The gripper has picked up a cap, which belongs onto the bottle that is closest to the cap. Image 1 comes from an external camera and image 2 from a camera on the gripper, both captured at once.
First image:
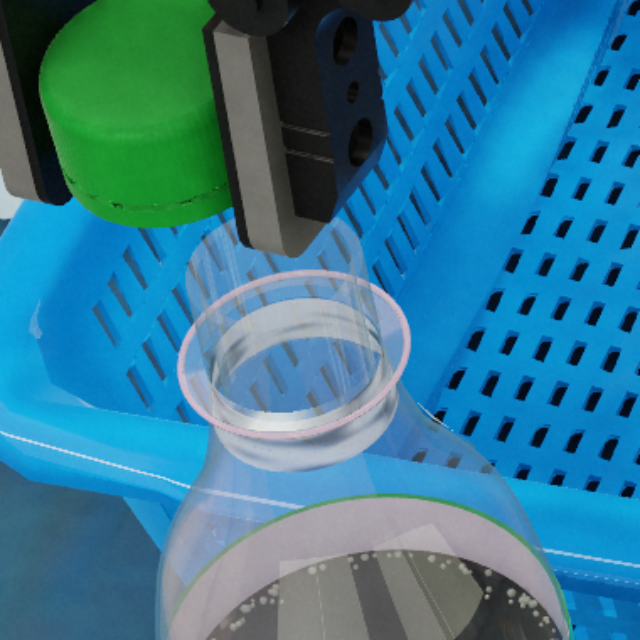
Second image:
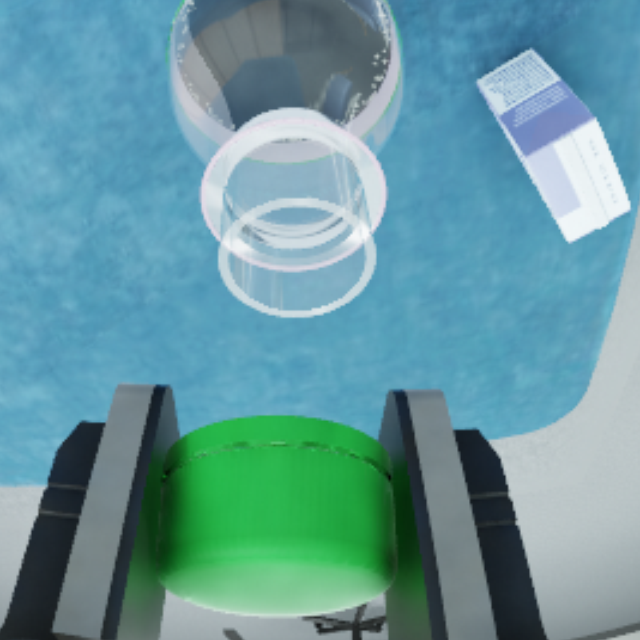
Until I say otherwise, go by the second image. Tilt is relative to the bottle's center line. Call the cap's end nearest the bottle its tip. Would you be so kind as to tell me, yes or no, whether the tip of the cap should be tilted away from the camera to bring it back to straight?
Yes
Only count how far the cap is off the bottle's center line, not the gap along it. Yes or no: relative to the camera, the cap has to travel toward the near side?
Yes
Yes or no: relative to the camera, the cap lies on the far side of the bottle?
Yes
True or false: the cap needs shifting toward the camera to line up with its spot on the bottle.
True
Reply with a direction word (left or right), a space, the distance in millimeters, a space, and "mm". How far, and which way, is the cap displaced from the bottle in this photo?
left 3.6 mm
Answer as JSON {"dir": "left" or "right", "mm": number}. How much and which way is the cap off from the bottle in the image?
{"dir": "left", "mm": 3.6}
